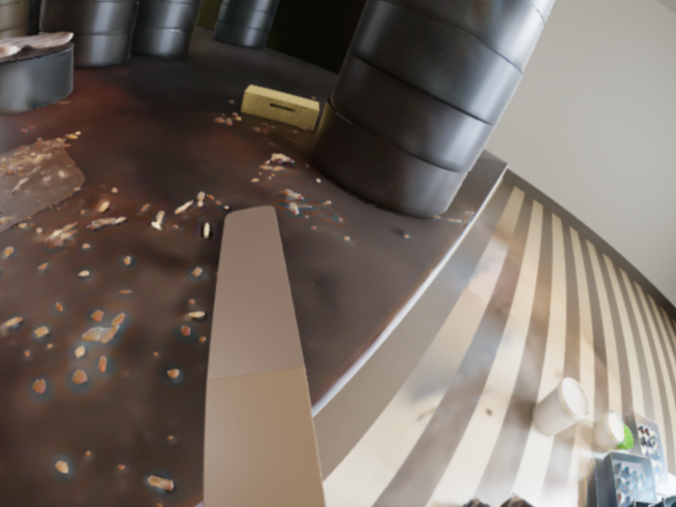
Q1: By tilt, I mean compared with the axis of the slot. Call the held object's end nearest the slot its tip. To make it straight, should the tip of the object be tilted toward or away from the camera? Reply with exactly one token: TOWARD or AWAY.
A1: TOWARD
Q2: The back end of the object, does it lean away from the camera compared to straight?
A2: No
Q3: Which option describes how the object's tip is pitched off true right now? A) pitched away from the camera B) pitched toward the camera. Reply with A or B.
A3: A
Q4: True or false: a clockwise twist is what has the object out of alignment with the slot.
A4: False
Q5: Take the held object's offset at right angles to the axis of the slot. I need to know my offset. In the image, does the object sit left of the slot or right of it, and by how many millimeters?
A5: Left of it, 2.7 mm
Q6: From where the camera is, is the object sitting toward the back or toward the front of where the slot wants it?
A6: front
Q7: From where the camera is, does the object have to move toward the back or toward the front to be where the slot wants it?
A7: back
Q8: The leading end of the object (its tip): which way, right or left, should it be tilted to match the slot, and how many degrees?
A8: Right, 7°
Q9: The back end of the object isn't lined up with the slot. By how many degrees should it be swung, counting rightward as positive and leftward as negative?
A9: -7°
